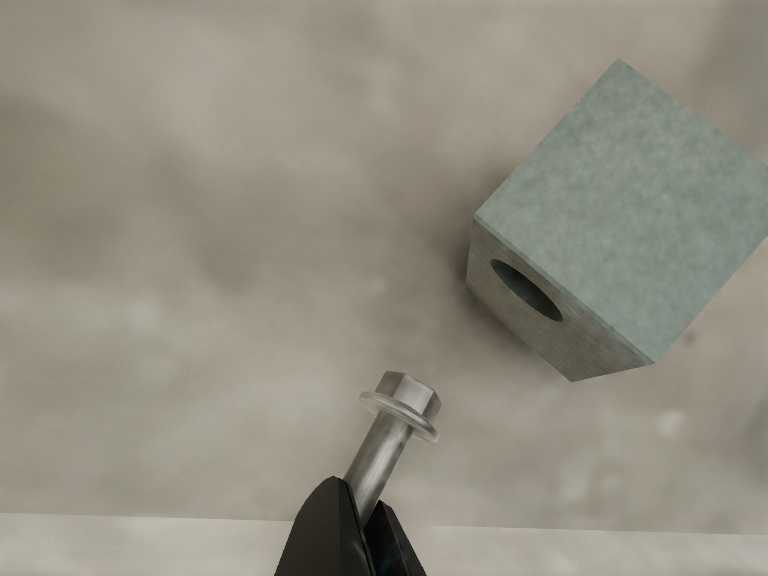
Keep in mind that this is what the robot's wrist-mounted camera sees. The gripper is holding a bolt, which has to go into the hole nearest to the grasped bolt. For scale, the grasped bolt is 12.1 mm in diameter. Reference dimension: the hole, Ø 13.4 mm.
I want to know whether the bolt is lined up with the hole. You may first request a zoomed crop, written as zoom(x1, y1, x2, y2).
zoom(270, 180, 650, 560)
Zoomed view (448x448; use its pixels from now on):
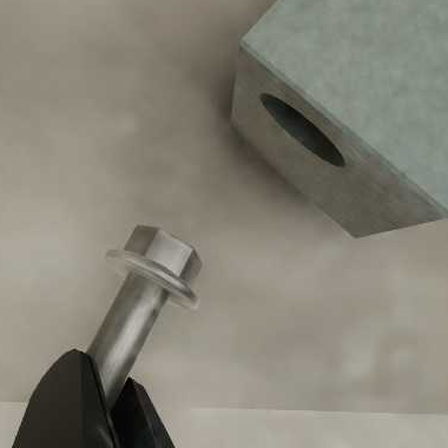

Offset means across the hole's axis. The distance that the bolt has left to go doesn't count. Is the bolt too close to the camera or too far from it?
Too close

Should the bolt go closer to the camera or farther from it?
Farther

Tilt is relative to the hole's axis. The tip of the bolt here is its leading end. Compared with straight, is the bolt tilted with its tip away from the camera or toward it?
It's tilted with its tip away from the camera.

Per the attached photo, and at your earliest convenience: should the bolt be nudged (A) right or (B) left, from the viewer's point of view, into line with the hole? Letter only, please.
A

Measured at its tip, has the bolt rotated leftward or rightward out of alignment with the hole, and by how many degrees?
Leftward, 13°
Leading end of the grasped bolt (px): [171, 242]
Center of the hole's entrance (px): [301, 130]
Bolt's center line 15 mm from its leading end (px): [107, 359]
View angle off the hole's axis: 78 deg
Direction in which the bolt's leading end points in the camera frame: [0.48, -0.81, 0.34]
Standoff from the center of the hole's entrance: 21 mm
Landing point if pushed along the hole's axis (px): [289, 111]
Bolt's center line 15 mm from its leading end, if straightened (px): [83, 338]
